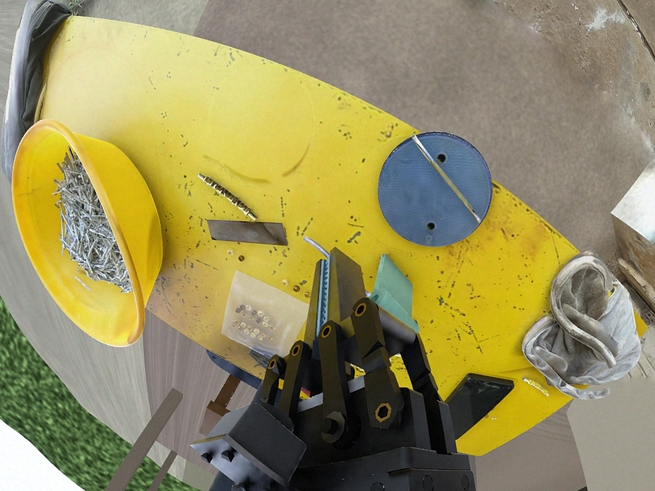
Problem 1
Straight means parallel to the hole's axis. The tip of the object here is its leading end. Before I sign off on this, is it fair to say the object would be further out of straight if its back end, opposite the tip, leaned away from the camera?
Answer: Yes
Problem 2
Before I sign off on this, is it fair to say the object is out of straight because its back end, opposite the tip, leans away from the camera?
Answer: Yes
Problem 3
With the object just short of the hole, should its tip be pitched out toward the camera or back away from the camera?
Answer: Back away from the camera
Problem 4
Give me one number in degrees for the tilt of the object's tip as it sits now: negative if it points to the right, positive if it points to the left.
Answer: -2°
